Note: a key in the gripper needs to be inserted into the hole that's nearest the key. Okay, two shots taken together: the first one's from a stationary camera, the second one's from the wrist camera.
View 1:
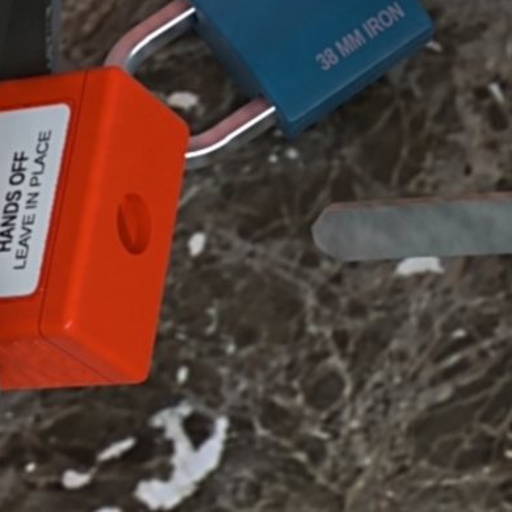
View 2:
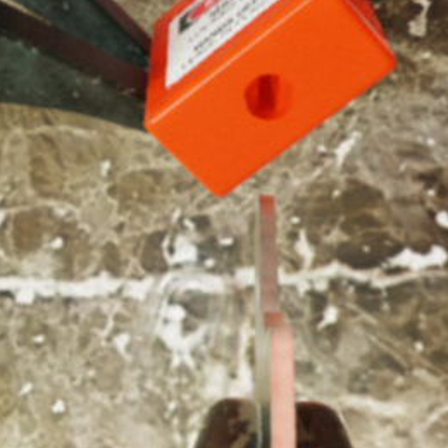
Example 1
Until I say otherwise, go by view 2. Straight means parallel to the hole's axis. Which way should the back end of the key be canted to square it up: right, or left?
It should be canted right.
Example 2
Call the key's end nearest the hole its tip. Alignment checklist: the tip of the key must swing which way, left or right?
left
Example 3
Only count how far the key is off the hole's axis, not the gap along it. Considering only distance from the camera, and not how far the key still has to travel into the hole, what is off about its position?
It is too far from the camera
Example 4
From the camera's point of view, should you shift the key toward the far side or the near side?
The near side
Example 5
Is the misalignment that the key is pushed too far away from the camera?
Yes
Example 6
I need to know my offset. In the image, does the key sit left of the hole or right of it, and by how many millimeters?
Left of it, 3.2 mm
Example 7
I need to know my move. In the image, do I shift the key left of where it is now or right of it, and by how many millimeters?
Right of it, 3.2 mm
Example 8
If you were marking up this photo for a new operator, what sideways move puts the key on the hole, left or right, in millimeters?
Right, 3.2 mm
